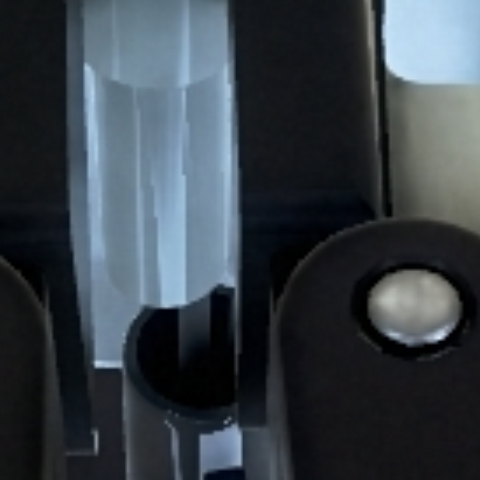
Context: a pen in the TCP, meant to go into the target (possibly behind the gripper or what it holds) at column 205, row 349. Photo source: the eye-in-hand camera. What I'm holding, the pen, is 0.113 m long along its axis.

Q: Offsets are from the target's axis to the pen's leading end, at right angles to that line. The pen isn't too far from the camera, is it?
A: Yes, it is.
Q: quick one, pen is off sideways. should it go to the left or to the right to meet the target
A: to the right
